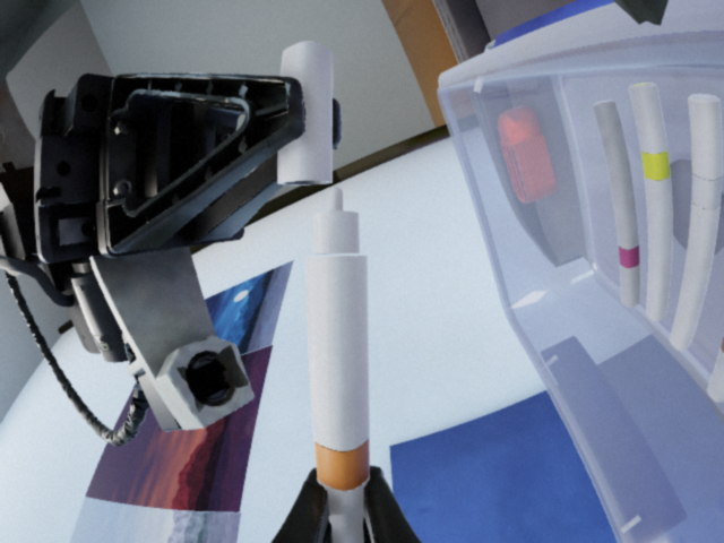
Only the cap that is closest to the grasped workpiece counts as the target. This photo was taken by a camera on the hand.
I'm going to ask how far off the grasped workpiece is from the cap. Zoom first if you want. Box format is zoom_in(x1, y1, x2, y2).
zoom_in(240, 140, 440, 340)
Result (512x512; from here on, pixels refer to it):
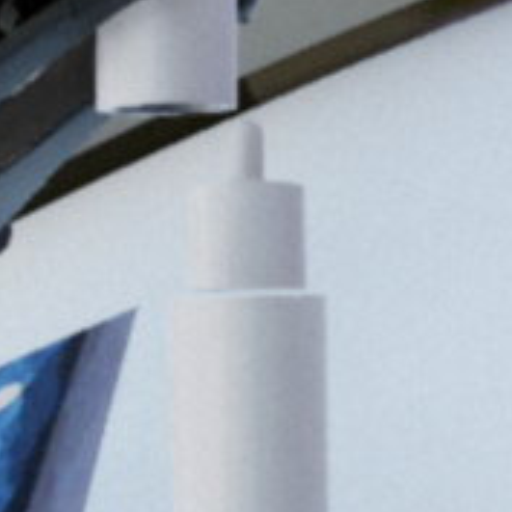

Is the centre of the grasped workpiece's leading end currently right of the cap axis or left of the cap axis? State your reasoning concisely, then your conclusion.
Leading end at (246, 119), cap at (167, 109)
Gap along the axis ≈ 1.8 mm
Pushed straight in, it lands at (246, 98)
Its miss has a component of 79.2 px right
Scale that way ≈ 10.7 px/mm
Offset = 79.2 / 10.7 = 7.4 mm
Answer: Right

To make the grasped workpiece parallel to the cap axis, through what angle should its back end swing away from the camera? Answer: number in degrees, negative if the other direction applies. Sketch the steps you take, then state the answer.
Leading end at (246, 119)
30 mm back along its center line: (251, 459)
If it were straight, that would be at (251, 447)
The difference has a component of 14.3 px closer to the camera
At about 3.45 px/mm, that's 14.3 / 3.45 = 4.1 mm
Its back end leans asin(4.1 / 30) = 8° that way, so its leading end points farther from the camera
Answer: 8
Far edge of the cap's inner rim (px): (169, 113)
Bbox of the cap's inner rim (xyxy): [111, 103, 222, 113]
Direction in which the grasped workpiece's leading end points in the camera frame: [-0.01, -1.00, -0.04]
